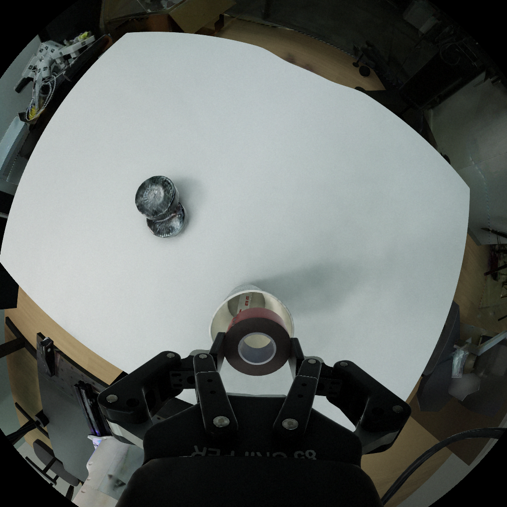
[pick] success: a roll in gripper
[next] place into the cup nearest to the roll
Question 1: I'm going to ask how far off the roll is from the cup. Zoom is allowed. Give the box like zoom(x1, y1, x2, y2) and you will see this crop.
zoom(180, 250, 330, 400)
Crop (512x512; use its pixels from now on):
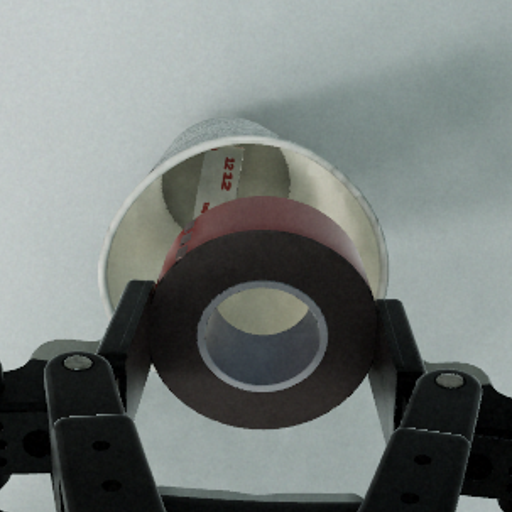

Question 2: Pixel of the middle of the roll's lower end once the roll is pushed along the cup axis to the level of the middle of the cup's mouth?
(252, 252)

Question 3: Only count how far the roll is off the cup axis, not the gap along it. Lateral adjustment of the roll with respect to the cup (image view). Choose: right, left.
Left

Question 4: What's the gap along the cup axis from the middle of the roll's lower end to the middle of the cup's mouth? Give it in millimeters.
31.9 mm

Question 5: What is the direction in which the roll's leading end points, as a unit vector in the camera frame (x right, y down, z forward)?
[0.02, -0.05, 1.00]

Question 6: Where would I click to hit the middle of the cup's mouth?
(246, 278)

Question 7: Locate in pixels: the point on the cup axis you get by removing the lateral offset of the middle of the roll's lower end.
(255, 320)

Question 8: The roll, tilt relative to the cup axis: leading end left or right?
right

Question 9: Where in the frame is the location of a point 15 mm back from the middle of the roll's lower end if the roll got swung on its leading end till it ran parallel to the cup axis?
(268, 313)

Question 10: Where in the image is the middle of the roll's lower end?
(262, 291)

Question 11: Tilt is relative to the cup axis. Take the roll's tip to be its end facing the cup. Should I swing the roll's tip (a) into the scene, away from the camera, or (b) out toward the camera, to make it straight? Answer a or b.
a

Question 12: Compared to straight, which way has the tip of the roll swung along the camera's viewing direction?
Toward the camera

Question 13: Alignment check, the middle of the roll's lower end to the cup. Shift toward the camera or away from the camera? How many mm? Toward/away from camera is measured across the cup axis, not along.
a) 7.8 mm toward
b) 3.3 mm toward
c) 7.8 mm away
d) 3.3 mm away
c

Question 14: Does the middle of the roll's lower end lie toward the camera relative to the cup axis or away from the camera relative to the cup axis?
toward

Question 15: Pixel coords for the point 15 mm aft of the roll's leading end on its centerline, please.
(261, 317)

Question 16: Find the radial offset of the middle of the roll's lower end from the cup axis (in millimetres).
8.5 mm
